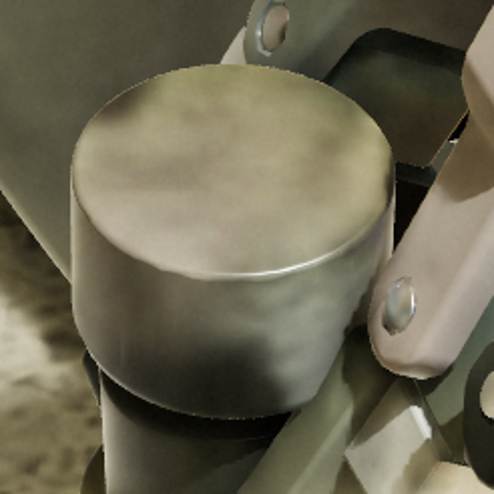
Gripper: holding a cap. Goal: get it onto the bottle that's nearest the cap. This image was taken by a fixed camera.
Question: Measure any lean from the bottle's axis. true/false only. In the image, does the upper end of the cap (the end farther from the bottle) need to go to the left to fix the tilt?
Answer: true
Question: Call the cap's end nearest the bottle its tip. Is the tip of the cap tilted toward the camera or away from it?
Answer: away
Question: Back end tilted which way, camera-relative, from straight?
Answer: Toward the camera.
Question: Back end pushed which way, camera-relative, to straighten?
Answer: Away from the camera.
